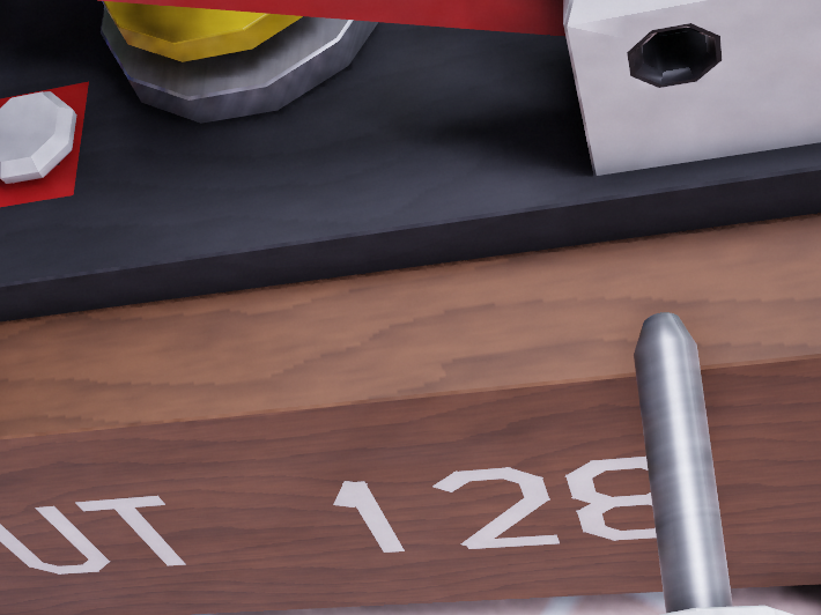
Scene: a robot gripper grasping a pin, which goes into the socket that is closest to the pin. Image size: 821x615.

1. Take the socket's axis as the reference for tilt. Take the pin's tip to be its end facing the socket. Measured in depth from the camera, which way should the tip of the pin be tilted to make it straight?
Away from the camera

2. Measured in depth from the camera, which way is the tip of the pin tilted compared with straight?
Toward the camera

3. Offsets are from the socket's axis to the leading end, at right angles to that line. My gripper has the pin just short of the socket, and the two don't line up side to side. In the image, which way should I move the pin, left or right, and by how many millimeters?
Right, 2.0 mm

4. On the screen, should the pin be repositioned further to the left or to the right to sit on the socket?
It should be repositioned further to the right.

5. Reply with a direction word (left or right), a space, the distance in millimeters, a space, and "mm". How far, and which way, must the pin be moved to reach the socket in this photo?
right 2.0 mm

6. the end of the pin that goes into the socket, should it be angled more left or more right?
right

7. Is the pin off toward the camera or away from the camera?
toward the camera
